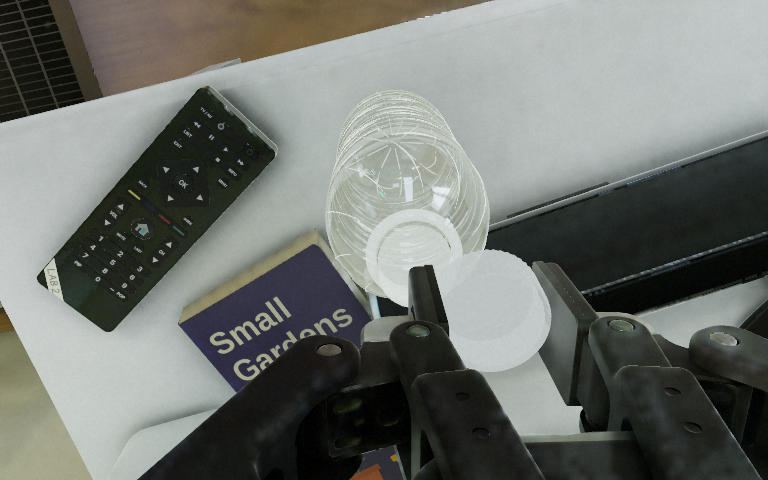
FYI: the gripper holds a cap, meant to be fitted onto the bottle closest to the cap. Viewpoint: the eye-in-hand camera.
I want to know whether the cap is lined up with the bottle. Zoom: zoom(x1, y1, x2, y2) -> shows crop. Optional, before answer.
zoom(300, 160, 570, 430)
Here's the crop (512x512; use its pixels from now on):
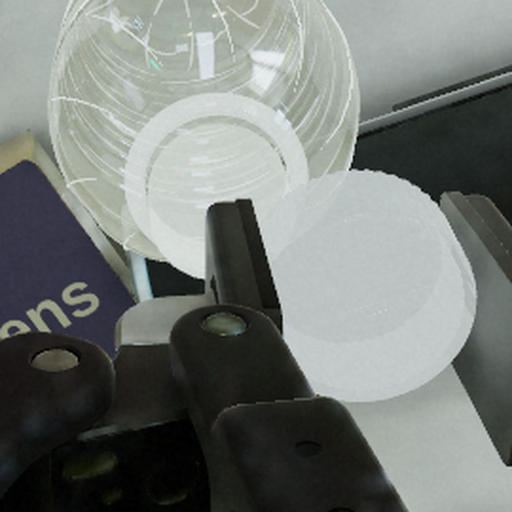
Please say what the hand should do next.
Move the cap 16.6 mm left. Then slide it straight on.
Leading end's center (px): [350, 264]
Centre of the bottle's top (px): [222, 215]
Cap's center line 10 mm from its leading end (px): [363, 299]
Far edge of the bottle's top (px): [241, 279]
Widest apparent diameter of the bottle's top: 148 px
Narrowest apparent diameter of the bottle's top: 133 px
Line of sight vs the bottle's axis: 25°
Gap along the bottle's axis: 26.5 mm
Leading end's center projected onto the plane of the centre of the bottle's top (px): [321, 189]
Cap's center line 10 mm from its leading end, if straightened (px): [363, 298]
